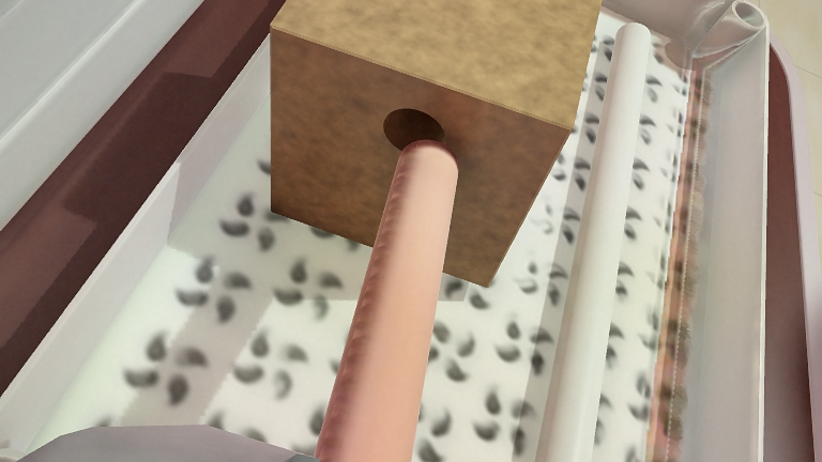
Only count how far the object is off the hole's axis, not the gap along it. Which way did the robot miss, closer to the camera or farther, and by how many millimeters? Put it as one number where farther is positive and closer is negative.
+3 mm
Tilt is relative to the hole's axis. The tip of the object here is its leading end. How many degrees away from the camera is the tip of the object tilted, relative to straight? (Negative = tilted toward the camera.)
15°
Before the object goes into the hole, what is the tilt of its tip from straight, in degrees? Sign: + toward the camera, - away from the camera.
-15°
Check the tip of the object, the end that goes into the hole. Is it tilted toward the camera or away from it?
Away from it
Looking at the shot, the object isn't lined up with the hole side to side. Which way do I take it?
Left
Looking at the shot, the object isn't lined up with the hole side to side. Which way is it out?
Right
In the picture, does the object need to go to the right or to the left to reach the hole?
It needs to go to the left.
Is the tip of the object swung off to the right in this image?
No.
